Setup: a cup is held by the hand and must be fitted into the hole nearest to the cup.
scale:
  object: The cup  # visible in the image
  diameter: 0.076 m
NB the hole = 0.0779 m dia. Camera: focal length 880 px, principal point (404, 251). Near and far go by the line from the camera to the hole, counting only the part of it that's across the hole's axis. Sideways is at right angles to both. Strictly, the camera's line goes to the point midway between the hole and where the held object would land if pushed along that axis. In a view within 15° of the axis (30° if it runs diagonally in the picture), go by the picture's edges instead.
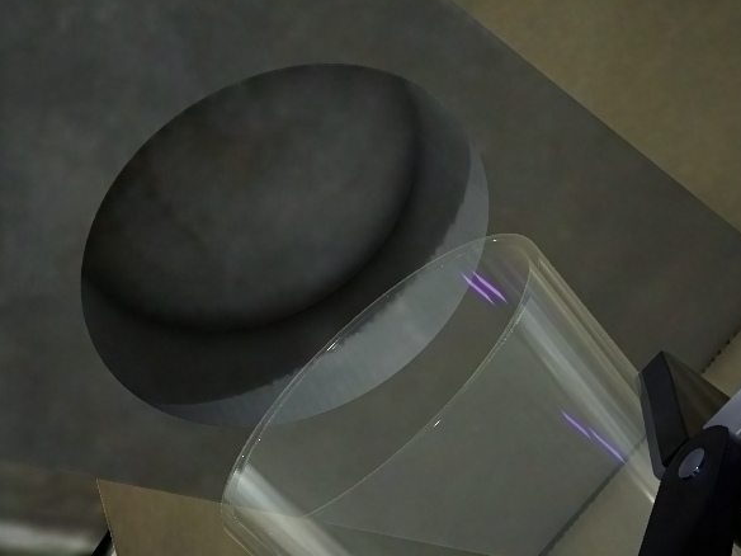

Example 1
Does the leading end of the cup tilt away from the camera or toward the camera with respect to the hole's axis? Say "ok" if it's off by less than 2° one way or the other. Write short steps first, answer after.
If it were straight, the cup would be seen about 49° from end-on
It's seen about 72° from end-on
Its rear end leans 72 - 49 = 23° away from the camera, so its leading end points toward the camera
So: Toward
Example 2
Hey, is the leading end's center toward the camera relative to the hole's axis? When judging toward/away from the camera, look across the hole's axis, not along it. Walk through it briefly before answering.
Leading end at (390, 389), hole at (303, 265)
Gap along the axis ≈ 17.4 mm
Pushed straight in, it lands at (355, 334)
Its miss has a component of 85.6 px away from the camera
Scale that way ≈ 3.84 px/mm
Offset = 85.6 / 3.84 = 22.3 mm
So: No
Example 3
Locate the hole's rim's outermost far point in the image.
(380, 384)
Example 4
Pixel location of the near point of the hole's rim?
(198, 101)
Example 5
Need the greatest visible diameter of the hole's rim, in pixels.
431 px
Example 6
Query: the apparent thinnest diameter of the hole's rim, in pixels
334 px
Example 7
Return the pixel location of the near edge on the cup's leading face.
(361, 309)
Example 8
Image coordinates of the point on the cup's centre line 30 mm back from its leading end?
(504, 511)
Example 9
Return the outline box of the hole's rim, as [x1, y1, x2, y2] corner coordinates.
[80, 63, 488, 427]
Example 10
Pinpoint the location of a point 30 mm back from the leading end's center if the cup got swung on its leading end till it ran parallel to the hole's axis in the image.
(467, 509)
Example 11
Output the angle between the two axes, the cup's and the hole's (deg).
25°
